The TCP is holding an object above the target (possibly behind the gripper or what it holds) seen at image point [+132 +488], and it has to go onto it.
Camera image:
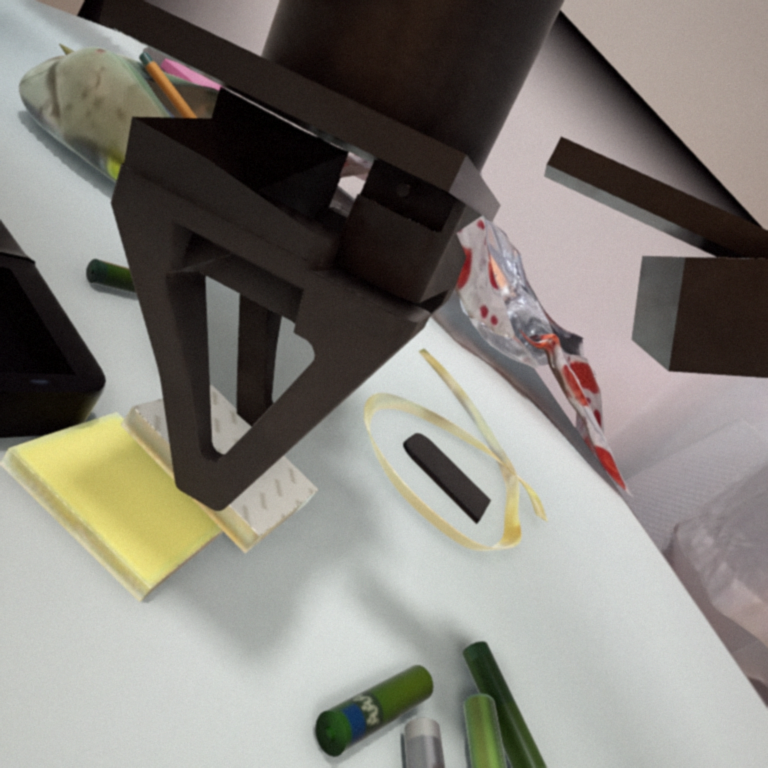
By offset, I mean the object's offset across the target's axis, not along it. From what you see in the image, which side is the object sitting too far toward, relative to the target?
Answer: The right

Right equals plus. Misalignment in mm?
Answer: 16.4 mm

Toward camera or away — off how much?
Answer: 14.1 mm away from the camera.

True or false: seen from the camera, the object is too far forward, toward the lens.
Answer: False

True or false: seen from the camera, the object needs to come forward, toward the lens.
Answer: True

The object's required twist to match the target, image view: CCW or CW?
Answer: CCW

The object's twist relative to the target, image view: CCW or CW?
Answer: CW

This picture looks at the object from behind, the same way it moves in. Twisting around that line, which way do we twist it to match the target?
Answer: Counterclockwise.
